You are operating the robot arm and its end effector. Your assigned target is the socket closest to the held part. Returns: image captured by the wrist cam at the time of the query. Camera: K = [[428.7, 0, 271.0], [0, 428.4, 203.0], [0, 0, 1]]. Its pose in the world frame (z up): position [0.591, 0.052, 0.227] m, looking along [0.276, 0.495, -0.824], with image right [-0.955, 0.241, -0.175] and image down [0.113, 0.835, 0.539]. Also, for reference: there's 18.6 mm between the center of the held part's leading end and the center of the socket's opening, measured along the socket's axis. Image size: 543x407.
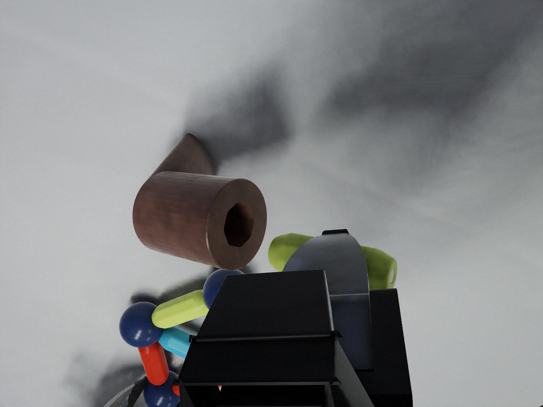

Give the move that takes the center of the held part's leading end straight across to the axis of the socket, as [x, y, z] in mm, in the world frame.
[-0.7, -9.8, -1.7]

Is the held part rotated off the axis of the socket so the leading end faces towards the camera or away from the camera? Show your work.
Leading end at [275, 250]
50 mm back along its center line: [387, 275]
If it were straight, that would be at [384, 274]
The difference has a component of 2.9 px away from the camera
At about 0.91 px/mm, that's 2.9 / 0.91 = 3.2 mm
Its rear end leans asin(3.2 / 50) = 4° that way, so its leading end points towards the camera
Final answer: towards

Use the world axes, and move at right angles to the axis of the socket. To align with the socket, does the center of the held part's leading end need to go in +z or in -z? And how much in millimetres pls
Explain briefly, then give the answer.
Move down in the image ≈ -8.3 mm, along [0.27, 0.73, 0.63]
Move away from the camera ≈ -5.4 mm, along [-0.29, 0.69, -0.67]
z: -8.3 × 0.63 + -5.4 × -0.67 = -1.6 mm
Final answer: -z, 1.6 mm

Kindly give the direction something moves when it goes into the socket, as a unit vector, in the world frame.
[0.92, 0.00, -0.40]

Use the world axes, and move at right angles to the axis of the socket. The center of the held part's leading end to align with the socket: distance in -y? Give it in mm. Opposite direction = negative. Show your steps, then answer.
Move down in the image ≈ -8.3 mm, along [0.27, 0.73, 0.63]
Move away from the camera ≈ -5.4 mm, along [-0.29, 0.69, -0.67]
y: -8.3 × 0.73 + -5.4 × 0.69 = -9.8 mm
Final answer: +9.8

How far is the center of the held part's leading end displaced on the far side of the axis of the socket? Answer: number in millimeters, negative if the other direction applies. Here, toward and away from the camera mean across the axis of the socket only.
+5.4

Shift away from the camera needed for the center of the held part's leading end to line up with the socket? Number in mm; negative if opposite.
-5.4

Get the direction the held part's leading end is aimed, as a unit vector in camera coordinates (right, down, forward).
[-0.84, -0.12, 0.53]

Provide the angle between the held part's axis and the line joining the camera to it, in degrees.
60 degrees

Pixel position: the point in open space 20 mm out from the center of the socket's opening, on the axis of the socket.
[275, 231]

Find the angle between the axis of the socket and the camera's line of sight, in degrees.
51 degrees

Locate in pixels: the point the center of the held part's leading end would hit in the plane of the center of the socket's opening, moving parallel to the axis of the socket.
[243, 244]

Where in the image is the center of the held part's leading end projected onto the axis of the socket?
[272, 230]

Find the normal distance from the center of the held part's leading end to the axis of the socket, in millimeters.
9.9 mm
